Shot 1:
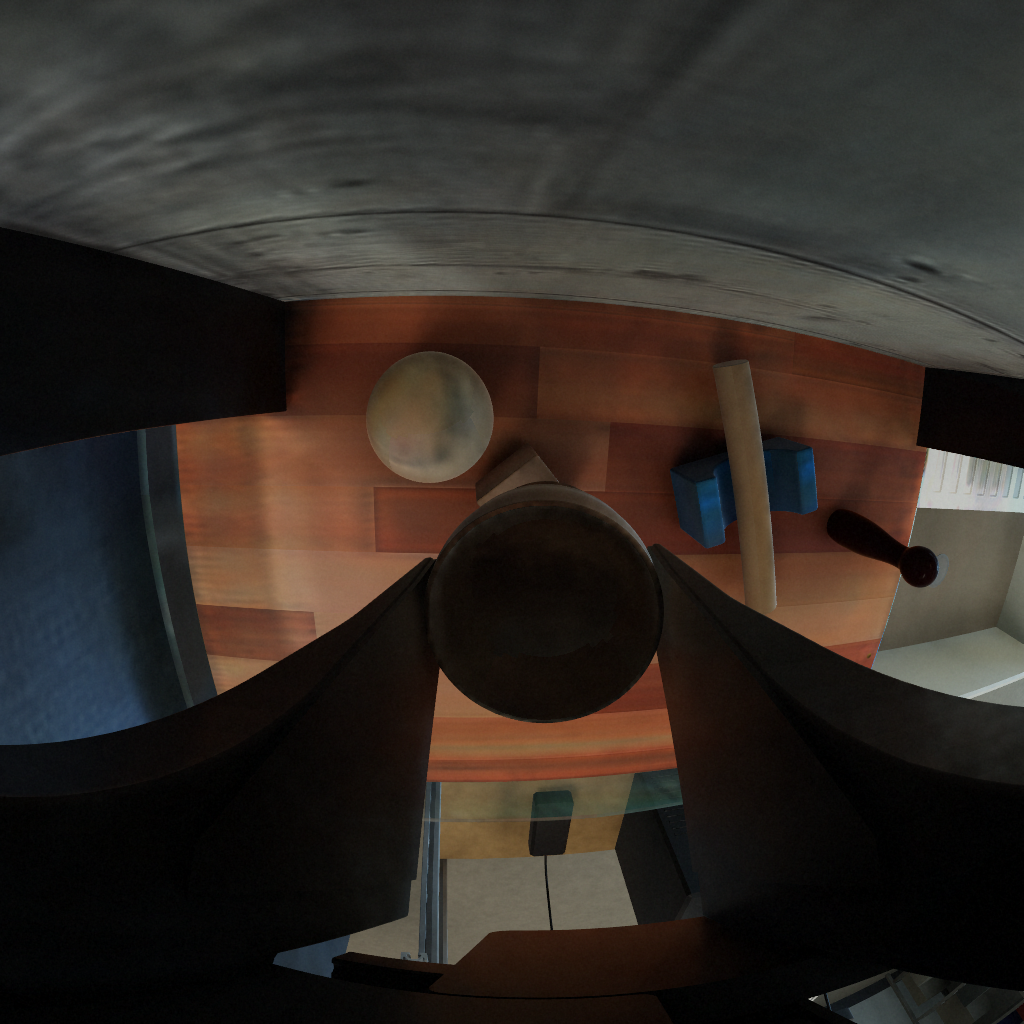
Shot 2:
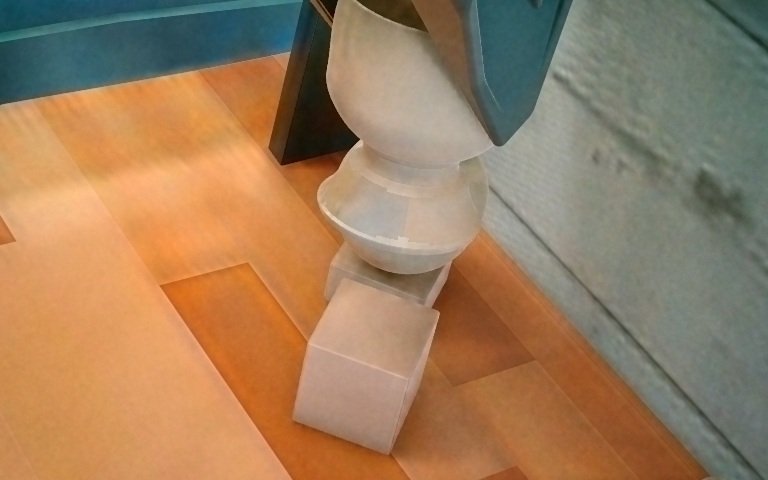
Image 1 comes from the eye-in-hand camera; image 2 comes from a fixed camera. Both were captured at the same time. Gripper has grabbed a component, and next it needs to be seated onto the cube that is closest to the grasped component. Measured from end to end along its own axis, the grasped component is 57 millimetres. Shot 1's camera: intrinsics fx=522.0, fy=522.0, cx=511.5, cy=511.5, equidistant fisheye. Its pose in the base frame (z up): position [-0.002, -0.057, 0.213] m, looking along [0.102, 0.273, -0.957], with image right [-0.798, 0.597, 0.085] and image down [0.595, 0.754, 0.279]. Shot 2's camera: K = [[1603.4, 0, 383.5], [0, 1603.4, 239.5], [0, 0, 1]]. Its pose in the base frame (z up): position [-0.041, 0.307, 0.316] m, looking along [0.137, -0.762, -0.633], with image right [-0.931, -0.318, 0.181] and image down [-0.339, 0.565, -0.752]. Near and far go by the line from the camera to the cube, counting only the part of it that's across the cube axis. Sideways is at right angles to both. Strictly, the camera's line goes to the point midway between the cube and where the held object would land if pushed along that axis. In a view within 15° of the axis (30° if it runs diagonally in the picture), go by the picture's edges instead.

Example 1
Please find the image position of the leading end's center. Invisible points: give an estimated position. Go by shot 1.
x=546, y=549

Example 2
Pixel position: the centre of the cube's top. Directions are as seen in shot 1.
x=530, y=508

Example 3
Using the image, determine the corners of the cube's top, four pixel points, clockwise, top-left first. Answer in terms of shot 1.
x=475, y=501, x=537, y=454, x=583, y=515, x=523, y=560

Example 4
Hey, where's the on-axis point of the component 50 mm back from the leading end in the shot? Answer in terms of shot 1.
x=543, y=608

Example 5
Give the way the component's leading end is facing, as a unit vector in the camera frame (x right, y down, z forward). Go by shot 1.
[0.07, -0.17, 0.98]

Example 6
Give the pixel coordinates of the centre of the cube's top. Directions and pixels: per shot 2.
x=375, y=326

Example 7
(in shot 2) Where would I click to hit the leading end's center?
x=398, y=214

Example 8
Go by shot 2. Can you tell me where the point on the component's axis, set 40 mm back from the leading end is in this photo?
x=429, y=67

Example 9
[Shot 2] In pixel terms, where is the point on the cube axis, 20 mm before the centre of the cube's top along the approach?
x=388, y=270

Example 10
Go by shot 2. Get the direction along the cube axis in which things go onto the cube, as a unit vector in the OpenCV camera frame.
[-0.18, 0.75, 0.63]

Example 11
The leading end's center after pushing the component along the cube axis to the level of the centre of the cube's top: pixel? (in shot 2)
x=370, y=327

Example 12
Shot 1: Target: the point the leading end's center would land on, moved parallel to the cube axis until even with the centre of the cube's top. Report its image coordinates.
x=530, y=512

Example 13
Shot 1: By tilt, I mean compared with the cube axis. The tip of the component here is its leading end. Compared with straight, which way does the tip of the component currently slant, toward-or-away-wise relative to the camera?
Away from the camera

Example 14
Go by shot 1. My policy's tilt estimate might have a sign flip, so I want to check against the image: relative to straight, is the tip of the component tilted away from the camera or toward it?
The tip is tilted away from the camera.

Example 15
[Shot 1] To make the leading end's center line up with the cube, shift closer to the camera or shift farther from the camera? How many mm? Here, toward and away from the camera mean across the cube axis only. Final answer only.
closer, 1 mm

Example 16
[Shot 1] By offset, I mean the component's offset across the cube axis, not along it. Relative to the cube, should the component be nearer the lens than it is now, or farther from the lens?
Nearer

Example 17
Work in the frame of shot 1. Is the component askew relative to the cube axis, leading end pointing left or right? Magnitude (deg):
right, 6 deg

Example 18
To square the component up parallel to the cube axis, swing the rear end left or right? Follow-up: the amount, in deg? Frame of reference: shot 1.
right, 6 deg
